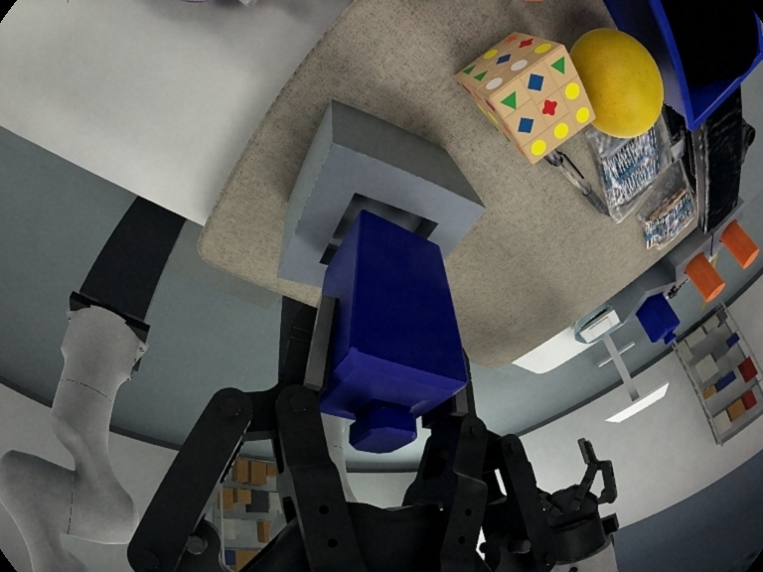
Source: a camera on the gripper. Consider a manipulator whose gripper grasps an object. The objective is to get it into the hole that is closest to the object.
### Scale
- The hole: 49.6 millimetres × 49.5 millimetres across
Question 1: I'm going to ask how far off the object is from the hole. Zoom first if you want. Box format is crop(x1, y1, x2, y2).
crop(250, 150, 650, 550)
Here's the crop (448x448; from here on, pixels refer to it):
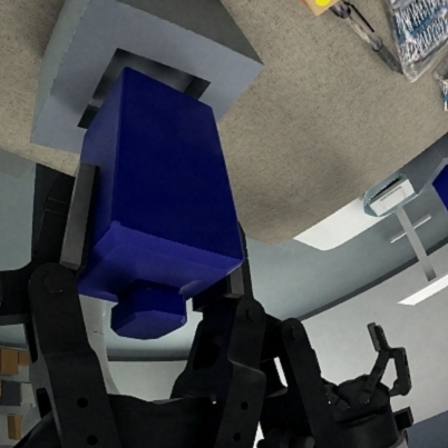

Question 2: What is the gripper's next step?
Tilt the object's back end 6.6 degrees to the right and 6.3 degrees further from the camera, pivoting on its leading end. Roll it 2.1 degrees anticlockwise, as seen from its back end. Then slide it straight in.

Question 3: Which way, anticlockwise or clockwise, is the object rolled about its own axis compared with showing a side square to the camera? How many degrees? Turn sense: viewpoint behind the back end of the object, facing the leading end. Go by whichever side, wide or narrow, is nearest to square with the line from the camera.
Clockwise, 29.6 degrees

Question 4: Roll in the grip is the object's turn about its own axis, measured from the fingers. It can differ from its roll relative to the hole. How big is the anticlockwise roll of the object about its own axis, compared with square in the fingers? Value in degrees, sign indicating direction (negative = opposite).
-5.7
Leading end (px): (146, 121)
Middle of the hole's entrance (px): (142, 104)
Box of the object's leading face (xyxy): [83, 64, 213, 167]
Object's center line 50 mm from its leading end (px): (147, 208)
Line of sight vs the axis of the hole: 41.5 degrees
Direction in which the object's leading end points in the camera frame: [-0.01, -0.69, 0.73]

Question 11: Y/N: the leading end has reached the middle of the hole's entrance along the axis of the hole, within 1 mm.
No
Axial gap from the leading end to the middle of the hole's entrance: 1.18 cm
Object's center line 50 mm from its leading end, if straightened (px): (164, 214)
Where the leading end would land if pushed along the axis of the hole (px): (142, 104)
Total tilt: 9.1 degrees
